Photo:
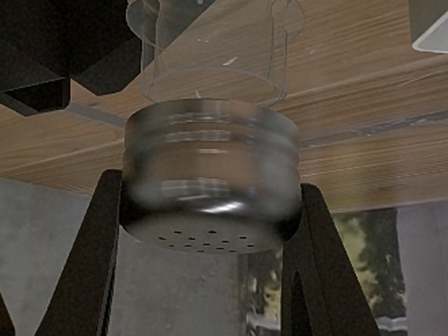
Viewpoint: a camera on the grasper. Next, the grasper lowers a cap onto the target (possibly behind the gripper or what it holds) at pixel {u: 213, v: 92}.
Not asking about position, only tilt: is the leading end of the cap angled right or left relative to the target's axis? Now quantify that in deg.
1° right
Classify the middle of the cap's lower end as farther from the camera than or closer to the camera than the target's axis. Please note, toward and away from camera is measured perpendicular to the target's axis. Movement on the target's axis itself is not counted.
closer
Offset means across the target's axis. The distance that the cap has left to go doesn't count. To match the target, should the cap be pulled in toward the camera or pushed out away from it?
Pushed out
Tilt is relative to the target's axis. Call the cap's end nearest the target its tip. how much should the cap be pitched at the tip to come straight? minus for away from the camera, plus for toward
+5°
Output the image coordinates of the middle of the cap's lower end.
(212, 133)
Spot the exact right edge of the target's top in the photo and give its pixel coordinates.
(287, 94)
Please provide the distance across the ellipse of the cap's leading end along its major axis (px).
175
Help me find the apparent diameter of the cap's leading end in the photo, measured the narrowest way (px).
64
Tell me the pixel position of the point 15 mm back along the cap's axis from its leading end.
(208, 210)
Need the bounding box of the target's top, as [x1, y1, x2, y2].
[140, 64, 287, 115]
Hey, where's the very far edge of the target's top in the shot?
(212, 115)
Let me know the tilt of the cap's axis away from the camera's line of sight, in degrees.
69
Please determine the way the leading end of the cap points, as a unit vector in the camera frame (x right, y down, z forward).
[0.06, -0.92, 0.39]
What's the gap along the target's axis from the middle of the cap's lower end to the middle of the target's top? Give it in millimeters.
10.4 mm
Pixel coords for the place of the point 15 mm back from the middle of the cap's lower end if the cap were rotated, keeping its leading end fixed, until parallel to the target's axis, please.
(210, 211)
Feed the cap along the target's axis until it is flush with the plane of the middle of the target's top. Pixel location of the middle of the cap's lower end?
(213, 83)
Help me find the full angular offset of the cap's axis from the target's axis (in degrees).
5
